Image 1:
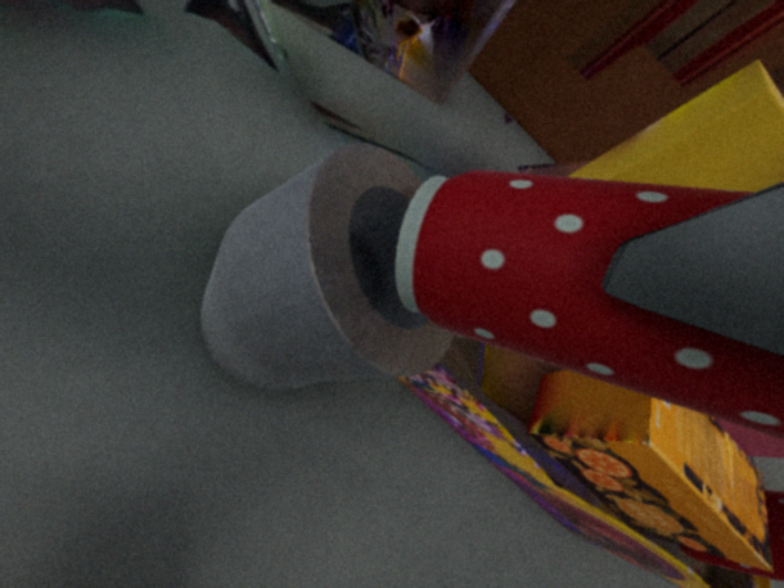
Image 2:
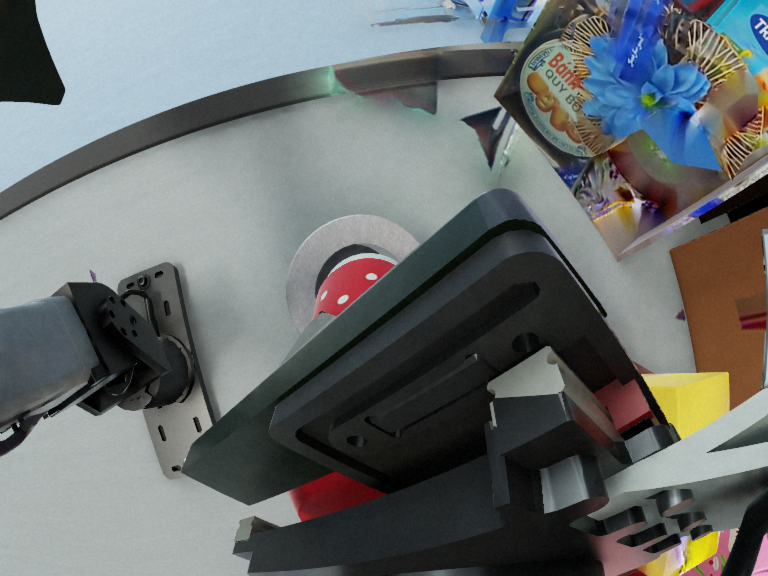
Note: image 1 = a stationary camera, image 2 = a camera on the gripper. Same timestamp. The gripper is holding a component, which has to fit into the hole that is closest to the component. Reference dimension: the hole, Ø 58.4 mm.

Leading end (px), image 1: [430, 246]
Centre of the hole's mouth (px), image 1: [401, 257]
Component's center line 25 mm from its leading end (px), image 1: [494, 259]
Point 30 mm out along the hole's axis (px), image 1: [468, 235]
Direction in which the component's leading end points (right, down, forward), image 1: [-0.84, -0.24, 0.48]
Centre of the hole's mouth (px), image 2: [363, 291]
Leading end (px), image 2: [368, 293]
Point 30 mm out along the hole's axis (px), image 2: [372, 297]
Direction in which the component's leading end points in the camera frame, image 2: [-0.04, -0.51, 0.86]
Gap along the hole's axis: 13.6 mm
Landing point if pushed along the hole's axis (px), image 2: [364, 291]
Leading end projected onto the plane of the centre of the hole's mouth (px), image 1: [402, 255]
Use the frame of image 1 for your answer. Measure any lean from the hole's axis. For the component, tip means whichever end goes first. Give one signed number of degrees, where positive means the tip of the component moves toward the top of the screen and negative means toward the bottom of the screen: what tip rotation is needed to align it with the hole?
-26
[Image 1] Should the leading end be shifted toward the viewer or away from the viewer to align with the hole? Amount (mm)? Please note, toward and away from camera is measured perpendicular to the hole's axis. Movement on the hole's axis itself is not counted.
Toward, 0.9 mm
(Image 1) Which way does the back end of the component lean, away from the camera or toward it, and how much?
Away from the camera, 2 degrees.
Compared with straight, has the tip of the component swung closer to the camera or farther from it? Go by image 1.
closer
